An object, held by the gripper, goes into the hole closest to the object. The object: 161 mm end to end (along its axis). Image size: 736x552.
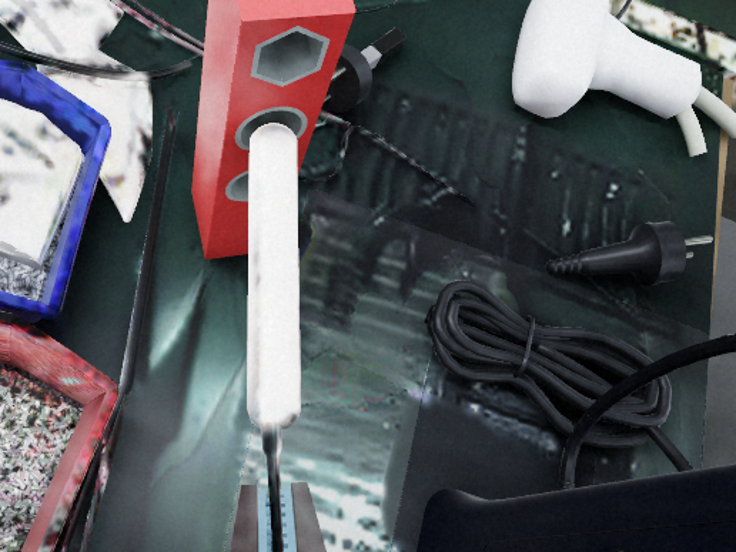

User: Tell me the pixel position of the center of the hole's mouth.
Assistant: [270, 130]

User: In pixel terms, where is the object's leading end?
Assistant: [272, 134]

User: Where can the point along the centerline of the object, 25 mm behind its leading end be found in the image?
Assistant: [273, 194]

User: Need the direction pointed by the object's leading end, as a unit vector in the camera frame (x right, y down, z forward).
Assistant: [0.00, -0.94, 0.34]

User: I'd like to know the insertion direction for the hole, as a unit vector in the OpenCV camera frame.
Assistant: [-0.20, -0.94, 0.28]

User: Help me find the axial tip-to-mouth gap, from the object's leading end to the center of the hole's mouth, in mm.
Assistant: 2.7

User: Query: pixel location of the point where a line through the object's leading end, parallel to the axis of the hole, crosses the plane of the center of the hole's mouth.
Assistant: [271, 128]

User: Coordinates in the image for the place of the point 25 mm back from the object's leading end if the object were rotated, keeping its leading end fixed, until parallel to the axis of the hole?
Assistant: [288, 195]

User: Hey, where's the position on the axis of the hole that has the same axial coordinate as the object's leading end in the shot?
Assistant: [272, 137]

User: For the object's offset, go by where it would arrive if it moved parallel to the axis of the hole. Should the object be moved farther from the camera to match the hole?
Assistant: Yes

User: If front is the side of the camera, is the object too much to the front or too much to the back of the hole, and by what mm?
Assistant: Too much to the front, 1.5 mm.

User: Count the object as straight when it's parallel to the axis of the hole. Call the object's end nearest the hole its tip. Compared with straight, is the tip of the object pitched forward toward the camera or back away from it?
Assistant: The tip is pitched back away from the camera.

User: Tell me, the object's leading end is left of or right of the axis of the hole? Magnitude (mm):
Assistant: 0.4 mm right

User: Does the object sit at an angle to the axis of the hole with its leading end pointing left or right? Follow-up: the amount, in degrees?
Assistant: 11° right

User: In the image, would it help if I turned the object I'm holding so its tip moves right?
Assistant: No
